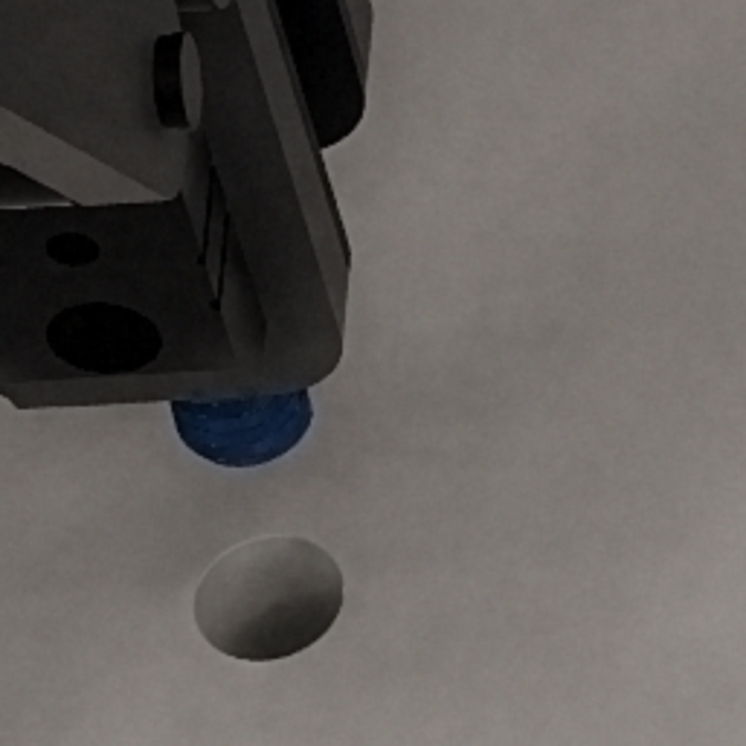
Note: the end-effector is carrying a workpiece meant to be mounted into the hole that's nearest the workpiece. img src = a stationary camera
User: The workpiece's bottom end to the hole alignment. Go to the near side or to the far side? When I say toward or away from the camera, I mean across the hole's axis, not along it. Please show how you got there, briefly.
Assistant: Lower end at (244, 417), hole at (268, 596)
Gap along the axis ≈ 9.8 mm
Pushed straight in, it lands at (275, 513)
Its miss has a component of 76.6 px to the far side
Scale that way ≈ 13.29 px/mm
Offset = 76.6 / 13.29 = 5.8 mm
Final answer: Near side
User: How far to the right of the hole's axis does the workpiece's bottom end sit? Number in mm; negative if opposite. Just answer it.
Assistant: 2.0
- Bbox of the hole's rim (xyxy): [194, 536, 341, 657]
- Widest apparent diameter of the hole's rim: 150 px
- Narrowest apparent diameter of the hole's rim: 119 px
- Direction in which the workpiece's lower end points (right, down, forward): [0.14, 0.58, 0.80]
